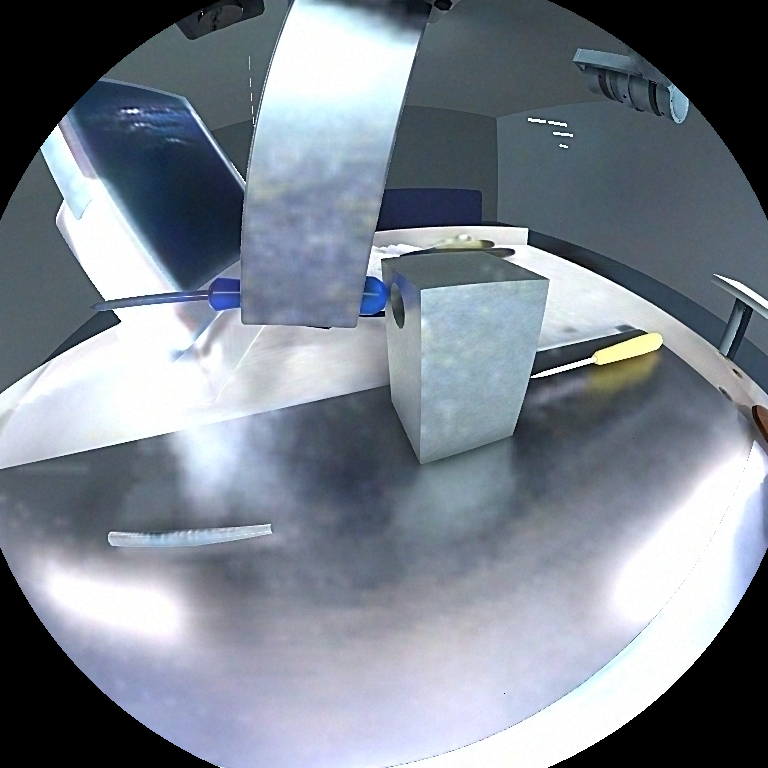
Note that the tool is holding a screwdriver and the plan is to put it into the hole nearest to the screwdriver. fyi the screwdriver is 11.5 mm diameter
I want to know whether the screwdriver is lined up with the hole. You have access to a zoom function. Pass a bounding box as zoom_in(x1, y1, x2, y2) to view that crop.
zoom_in(350, 260, 470, 380)
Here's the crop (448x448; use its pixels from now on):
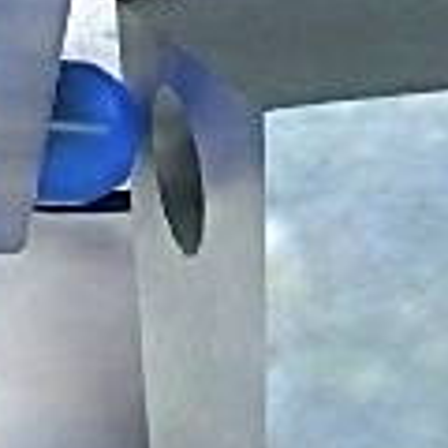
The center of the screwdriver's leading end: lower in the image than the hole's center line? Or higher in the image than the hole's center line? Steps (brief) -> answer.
Leading end at [123, 136], hole at [176, 171]
Gap along the axis ≈ 1.3 mm
Pushed straight in, it lands at [139, 134]
Its miss has a component of 42.7 px up in the image
Scale that way ≈ 13.09 px/mm
Offset = 42.7 / 13.09 = 3.3 mm
=> higher
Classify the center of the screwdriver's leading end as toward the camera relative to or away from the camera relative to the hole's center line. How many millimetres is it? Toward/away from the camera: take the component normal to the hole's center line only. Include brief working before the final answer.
Leading end at [123, 136], hole at [176, 171]
Gap along the axis ≈ 1.3 mm
Pushed straight in, it lands at [139, 134]
Its miss has a component of 30.0 px away from the camera
Scale that way ≈ 3.23 px/mm
Offset = 30.0 / 3.23 = 9.3 mm
=> 9.3 mm away
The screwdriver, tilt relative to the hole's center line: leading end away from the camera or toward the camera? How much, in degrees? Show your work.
If it were straight, the screwdriver would be seen about 78° from end-on
It's seen about 74° from end-on
Its back end leans 78 - 74 = 4° toward the camera, so its leading end points away from the camera
=> 4° away
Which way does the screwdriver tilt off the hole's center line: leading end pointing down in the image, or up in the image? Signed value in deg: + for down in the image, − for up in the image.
13
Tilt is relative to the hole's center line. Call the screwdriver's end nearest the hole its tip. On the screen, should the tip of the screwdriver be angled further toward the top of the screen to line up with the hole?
Yes
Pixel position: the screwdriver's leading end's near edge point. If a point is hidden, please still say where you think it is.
[141, 133]
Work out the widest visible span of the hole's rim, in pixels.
173
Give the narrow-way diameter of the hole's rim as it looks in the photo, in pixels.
45
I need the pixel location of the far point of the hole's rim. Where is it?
[155, 173]
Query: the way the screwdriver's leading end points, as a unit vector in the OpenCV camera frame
[0.96, -0.02, 0.29]
